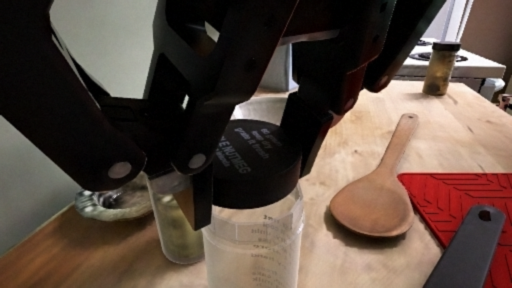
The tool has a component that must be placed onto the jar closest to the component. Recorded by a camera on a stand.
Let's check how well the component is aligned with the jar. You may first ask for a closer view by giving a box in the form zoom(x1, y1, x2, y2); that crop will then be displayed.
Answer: zoom(120, 48, 360, 288)
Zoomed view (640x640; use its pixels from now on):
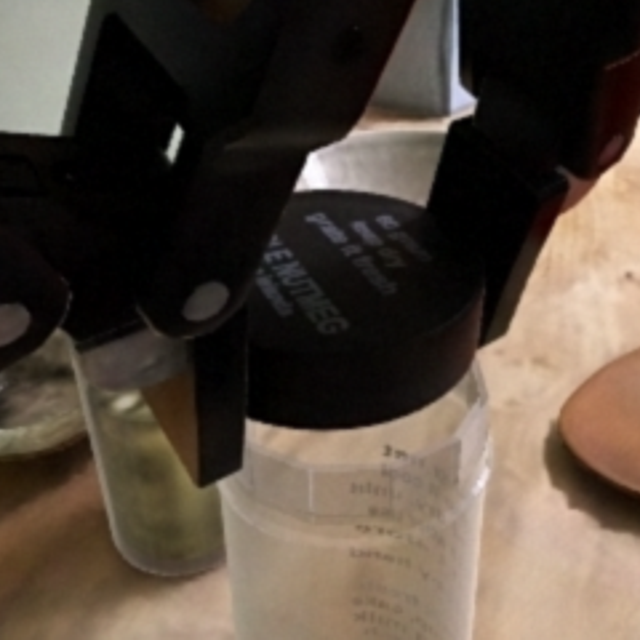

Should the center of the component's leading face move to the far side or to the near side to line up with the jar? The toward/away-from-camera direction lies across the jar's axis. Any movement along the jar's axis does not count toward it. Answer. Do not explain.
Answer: Near side

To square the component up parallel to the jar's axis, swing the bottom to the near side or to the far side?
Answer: Near side

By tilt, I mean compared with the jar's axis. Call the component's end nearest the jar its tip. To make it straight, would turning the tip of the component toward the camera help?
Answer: Yes

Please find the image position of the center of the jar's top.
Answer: [351, 377]

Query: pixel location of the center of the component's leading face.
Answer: [326, 325]

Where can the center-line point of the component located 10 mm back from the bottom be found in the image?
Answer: [325, 274]

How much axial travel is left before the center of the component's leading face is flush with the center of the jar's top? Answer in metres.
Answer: 0.0057 m

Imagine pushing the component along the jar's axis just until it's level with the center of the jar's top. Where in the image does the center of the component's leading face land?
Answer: [327, 353]
